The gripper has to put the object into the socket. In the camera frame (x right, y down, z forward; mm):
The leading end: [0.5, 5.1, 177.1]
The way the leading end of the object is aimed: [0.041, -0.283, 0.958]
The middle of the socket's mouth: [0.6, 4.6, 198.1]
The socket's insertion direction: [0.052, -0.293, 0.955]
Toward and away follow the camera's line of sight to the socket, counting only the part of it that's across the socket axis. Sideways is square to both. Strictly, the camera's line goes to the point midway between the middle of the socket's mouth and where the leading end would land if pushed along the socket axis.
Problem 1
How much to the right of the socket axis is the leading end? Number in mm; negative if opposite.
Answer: 0
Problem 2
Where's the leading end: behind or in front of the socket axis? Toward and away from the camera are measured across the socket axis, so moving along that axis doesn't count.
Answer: in front
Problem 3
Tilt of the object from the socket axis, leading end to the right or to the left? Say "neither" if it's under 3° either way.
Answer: neither
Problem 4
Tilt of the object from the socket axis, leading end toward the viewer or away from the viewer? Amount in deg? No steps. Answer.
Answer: 0.7° away
